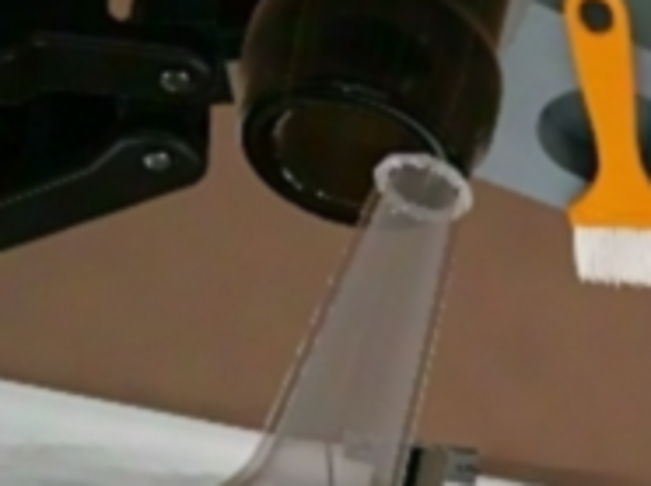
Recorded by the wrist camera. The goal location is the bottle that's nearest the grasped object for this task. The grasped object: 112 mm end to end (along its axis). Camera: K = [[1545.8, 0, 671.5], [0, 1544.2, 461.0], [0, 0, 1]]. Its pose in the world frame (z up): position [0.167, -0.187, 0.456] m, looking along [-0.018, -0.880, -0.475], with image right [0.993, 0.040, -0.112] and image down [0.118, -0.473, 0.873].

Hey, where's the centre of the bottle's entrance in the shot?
(352, 162)
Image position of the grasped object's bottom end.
(425, 182)
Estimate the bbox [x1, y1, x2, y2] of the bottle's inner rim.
[271, 107, 431, 212]
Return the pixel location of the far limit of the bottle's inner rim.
(342, 207)
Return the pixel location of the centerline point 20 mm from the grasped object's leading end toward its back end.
(380, 313)
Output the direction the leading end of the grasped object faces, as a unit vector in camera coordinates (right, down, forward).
[0.19, -0.86, 0.48]
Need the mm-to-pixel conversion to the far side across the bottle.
4.8
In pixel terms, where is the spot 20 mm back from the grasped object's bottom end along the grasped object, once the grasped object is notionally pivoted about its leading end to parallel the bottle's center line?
(393, 315)
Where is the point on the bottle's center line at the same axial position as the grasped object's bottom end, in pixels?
(349, 172)
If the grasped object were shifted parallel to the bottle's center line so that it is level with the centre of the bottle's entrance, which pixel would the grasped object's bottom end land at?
(427, 172)
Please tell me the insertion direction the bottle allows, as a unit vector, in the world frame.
[0.00, 0.00, -1.00]
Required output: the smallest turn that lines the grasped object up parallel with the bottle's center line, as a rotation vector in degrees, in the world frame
[0, 4, 0]
